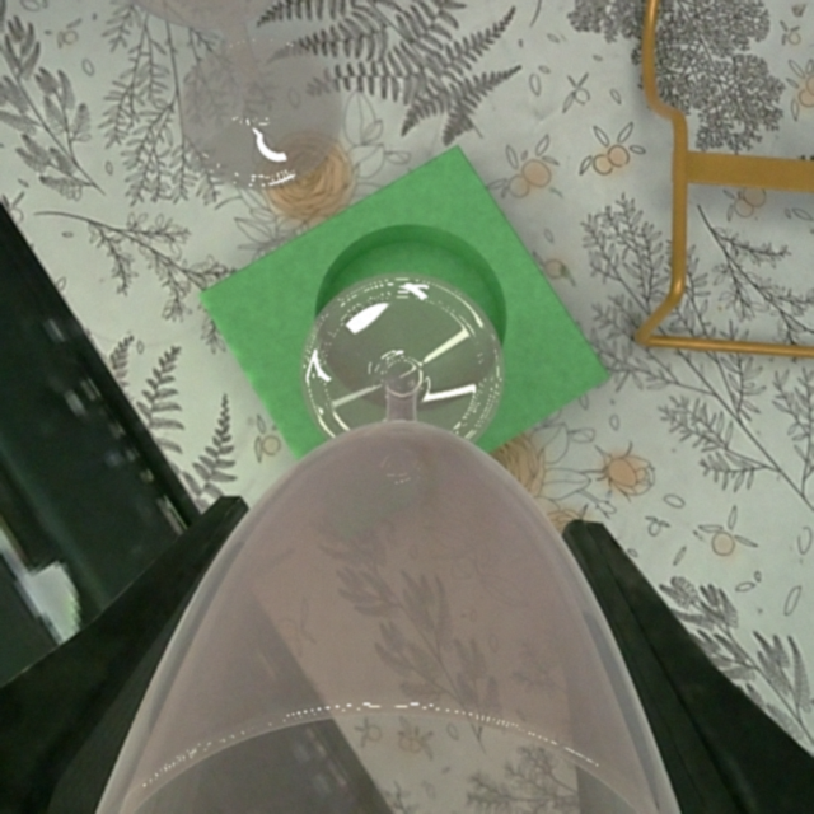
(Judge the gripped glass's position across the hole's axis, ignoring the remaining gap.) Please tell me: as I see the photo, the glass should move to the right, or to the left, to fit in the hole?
To the right
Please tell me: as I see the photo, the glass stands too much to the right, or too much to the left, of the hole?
Too much to the left
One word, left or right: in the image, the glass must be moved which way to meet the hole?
right
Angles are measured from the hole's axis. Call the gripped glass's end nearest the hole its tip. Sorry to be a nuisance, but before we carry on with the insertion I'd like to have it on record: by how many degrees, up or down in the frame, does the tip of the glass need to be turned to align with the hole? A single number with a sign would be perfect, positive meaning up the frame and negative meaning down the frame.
-24°
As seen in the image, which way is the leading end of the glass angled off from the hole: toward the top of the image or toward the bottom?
top
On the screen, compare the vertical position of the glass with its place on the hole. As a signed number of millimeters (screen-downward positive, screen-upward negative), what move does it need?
-24.9 mm
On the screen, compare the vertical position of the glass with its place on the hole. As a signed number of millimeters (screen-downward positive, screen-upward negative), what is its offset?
+24.9 mm
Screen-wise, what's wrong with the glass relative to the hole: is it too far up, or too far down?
It's too far down on the screen.
